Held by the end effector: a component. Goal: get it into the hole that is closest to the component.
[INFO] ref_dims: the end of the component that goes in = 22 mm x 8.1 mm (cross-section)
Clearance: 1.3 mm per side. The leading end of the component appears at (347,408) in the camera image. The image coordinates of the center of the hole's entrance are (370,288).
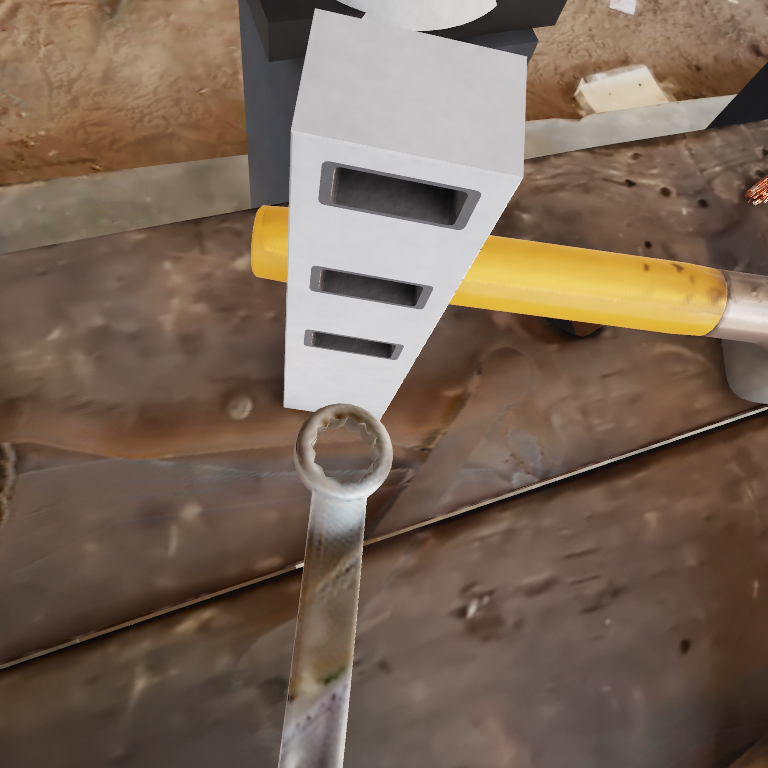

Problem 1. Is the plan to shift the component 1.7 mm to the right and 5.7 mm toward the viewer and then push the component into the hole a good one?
Not yet. Swing the component's tail end 3° away from the viewer, pivoting on its leading end. Roll it 3° anticlockwise, as seen from its tail end. Then make that move, and push it straight in.
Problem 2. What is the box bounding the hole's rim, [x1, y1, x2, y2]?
[318, 268, 424, 306]
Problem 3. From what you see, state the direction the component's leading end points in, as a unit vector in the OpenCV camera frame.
[0.10, -0.92, 0.38]
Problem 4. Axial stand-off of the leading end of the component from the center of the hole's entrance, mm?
29.2 mm
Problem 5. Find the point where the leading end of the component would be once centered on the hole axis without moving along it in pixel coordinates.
(355,401)
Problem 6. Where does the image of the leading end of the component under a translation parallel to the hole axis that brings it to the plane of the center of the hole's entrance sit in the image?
(361,298)
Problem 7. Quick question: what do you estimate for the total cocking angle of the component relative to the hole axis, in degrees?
3°
